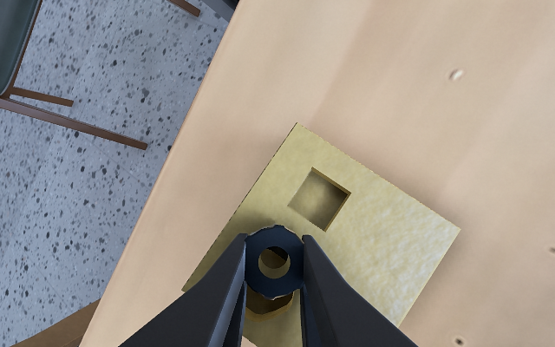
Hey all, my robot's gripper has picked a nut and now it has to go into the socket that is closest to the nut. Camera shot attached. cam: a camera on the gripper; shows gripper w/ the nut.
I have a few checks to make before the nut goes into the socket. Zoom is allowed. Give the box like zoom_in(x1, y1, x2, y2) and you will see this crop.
zoom_in(160, 107, 400, 347)
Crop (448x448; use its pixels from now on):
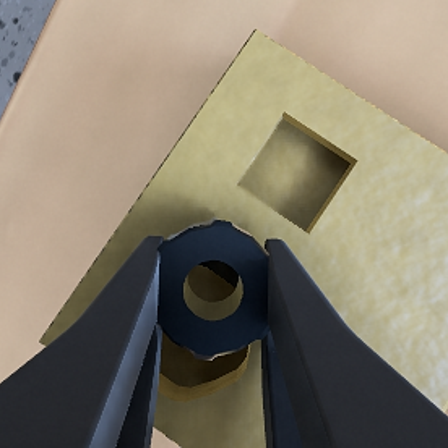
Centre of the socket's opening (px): [188, 332]
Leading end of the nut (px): [213, 275]
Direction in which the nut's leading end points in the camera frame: [-0.01, 0.08, 1.00]
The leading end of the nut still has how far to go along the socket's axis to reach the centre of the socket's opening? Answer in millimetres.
Unclear when looking along the axis: probably 0 to 11 mm. A side view would help.
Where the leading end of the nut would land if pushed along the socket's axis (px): [213, 274]
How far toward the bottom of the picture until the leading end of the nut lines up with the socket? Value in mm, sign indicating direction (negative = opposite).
+10
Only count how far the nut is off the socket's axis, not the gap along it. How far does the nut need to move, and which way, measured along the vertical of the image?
10 mm toward the bottom
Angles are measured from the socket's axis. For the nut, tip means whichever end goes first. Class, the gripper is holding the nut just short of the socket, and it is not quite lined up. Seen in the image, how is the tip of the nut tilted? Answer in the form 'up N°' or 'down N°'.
up 2°
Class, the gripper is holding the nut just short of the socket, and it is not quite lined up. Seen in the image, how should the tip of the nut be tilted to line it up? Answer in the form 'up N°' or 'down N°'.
down 2°
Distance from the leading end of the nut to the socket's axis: 11 mm
